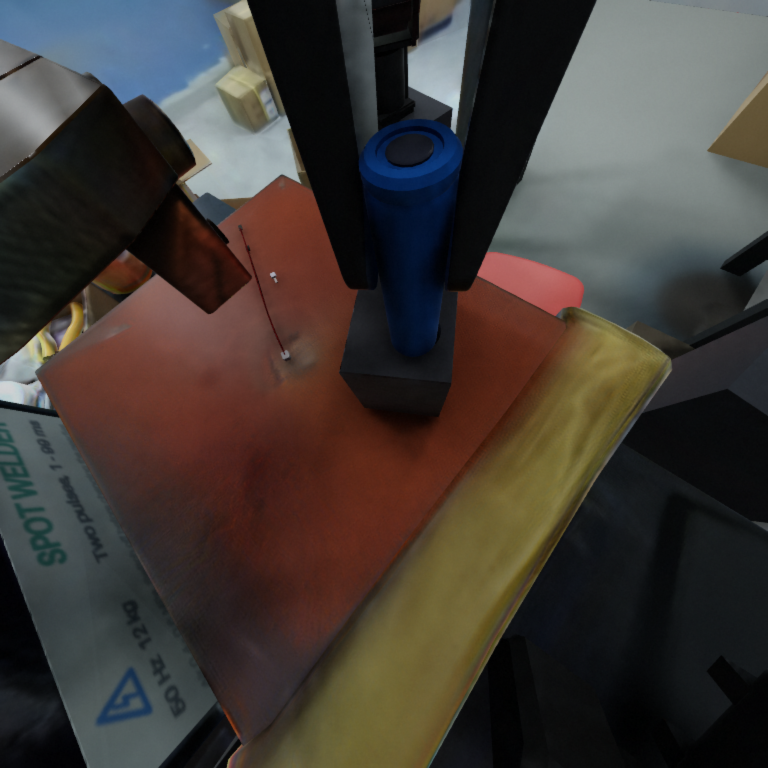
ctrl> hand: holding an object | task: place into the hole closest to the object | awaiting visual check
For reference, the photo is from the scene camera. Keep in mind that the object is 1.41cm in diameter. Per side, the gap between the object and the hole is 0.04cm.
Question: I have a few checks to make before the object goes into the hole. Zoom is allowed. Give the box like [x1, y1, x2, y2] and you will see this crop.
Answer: [280, 100, 560, 380]
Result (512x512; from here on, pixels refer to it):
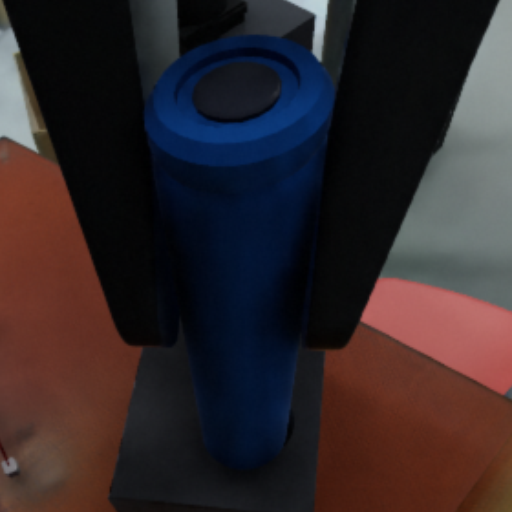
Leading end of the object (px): (244, 434)
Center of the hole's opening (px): (250, 421)
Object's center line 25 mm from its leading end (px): (242, 331)
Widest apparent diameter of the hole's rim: 87 px
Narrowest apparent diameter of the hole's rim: 74 px
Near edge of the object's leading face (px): (244, 472)
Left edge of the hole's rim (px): (207, 422)
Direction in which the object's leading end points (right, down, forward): [0.12, 0.34, 0.93]
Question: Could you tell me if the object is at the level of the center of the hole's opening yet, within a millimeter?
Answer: Yes
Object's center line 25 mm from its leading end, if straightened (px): (243, 331)
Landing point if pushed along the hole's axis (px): (244, 435)
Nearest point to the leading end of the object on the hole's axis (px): (250, 420)
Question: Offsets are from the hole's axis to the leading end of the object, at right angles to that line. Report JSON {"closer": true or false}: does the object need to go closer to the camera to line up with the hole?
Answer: {"closer": false}
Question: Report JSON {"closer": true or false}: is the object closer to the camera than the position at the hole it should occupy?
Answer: {"closer": true}
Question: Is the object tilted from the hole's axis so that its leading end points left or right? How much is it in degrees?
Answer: 0 deg
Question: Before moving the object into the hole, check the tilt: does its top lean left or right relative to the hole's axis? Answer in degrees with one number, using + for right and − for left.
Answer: 0
